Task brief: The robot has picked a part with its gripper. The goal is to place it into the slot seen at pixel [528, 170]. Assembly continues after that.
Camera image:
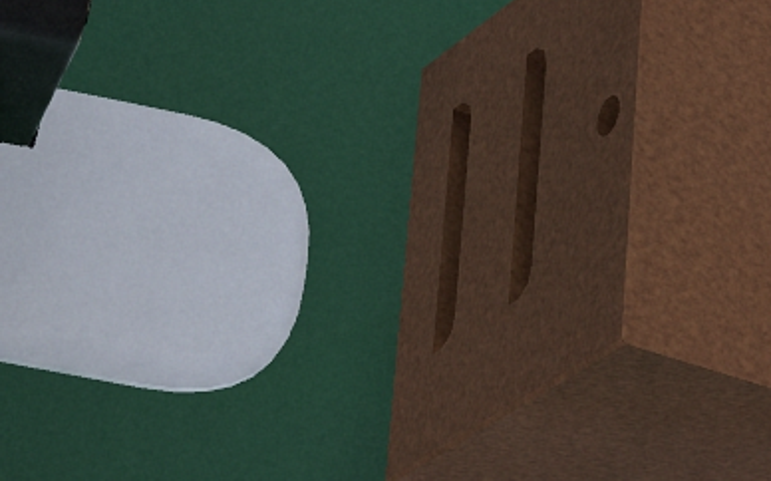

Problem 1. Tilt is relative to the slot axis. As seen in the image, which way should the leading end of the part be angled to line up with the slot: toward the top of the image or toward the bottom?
bottom

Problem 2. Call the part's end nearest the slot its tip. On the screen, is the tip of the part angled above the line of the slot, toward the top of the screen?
Yes

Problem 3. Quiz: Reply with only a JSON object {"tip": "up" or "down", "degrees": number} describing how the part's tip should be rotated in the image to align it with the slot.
{"tip": "down", "degrees": 6.0}

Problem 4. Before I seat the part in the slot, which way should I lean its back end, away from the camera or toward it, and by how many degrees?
Toward the camera, by 13.7 degrees.

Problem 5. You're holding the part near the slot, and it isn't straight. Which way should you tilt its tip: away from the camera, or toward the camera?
away

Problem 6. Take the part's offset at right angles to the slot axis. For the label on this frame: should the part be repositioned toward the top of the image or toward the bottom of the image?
Top

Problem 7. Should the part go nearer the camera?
No

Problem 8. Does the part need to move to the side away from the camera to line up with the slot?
Yes
